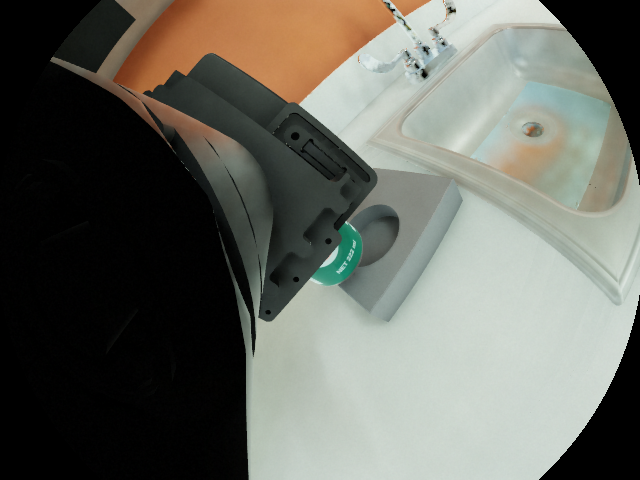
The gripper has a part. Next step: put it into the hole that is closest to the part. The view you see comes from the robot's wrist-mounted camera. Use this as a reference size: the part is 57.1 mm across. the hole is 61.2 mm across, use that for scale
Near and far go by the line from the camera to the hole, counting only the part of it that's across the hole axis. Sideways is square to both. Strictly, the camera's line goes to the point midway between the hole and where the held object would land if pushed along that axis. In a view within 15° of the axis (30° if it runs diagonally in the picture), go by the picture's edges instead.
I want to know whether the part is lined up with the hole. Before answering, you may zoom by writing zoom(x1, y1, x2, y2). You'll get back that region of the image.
zoom(240, 190, 440, 390)
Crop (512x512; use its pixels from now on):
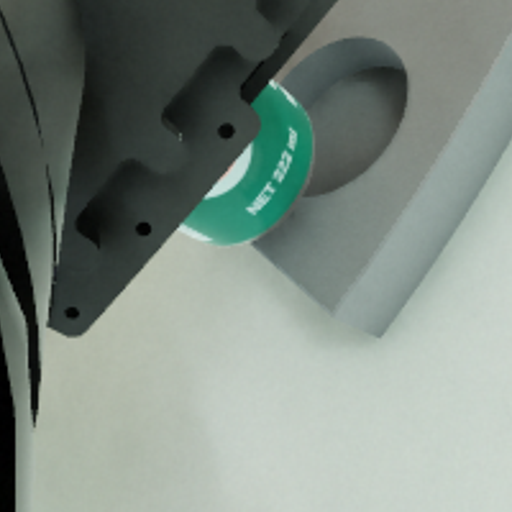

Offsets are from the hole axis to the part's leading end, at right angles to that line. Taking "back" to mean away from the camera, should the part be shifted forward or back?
forward

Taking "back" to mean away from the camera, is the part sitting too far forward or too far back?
too far back

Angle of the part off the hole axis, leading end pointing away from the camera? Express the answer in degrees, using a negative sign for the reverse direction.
+1

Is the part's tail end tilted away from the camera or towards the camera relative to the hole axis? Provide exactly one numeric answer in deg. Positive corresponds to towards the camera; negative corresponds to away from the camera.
+1

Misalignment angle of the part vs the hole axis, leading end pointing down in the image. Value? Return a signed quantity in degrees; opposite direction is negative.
0
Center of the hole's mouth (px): [326, 112]
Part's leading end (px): [257, 176]
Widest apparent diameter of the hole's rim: 182 px
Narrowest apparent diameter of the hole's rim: 123 px
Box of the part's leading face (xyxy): [204, 113, 316, 243]
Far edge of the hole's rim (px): [280, 83]
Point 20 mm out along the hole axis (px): [291, 80]
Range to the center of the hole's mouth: 19.2 cm
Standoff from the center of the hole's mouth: 1.0 mm
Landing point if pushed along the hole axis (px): [259, 177]
